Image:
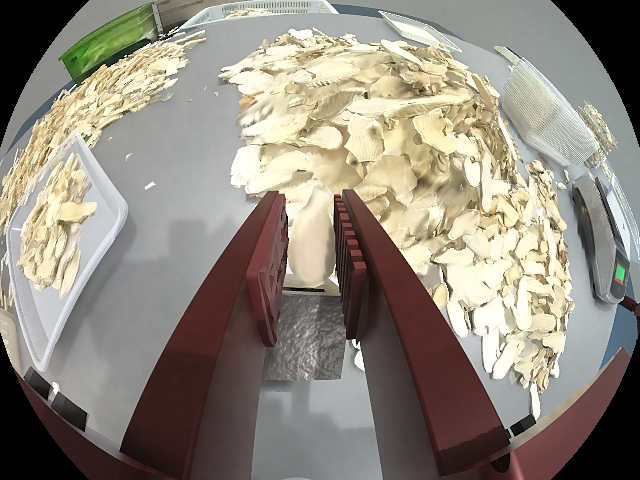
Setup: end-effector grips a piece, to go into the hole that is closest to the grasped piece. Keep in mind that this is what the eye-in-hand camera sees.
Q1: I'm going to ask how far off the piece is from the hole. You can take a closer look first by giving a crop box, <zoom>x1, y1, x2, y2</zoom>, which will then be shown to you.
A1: <zoom>230, 150, 420, 340</zoom>
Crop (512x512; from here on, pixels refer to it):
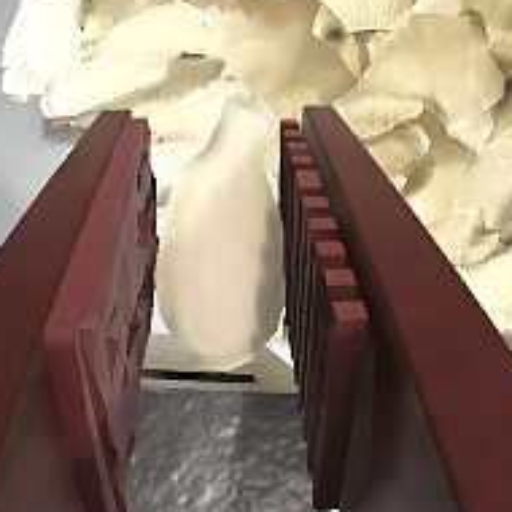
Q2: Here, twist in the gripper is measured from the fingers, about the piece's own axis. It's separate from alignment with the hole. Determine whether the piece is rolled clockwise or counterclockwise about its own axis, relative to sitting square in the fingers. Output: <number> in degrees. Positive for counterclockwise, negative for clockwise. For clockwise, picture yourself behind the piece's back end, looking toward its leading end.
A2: +7
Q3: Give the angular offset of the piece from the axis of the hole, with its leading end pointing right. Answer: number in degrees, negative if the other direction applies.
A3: -2
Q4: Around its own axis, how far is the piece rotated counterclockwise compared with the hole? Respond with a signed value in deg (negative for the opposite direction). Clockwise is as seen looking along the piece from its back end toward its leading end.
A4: -3
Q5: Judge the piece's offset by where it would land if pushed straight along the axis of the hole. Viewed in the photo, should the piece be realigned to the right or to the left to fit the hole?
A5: Left
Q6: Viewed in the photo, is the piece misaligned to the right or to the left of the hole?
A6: Right
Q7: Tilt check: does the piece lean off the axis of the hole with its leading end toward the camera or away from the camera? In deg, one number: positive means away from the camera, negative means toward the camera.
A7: -13
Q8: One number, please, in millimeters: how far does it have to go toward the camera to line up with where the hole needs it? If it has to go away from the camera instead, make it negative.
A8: -5.8 mm
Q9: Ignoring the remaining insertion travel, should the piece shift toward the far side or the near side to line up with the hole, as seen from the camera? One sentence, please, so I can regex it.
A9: It should shift toward the far side.
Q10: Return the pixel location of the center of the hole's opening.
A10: [185, 375]
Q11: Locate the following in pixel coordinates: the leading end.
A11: [215, 370]
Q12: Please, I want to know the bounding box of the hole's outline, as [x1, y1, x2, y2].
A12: [109, 366, 262, 384]
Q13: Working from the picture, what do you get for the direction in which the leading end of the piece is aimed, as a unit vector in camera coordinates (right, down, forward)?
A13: [-0.10, 0.97, -0.23]
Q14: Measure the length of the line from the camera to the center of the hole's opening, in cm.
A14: 7.7 cm
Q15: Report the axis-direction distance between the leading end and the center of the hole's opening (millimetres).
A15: 2.2 mm
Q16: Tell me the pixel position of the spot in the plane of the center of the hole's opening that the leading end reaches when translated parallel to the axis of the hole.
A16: [213, 389]
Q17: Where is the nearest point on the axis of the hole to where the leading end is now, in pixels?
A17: [186, 358]
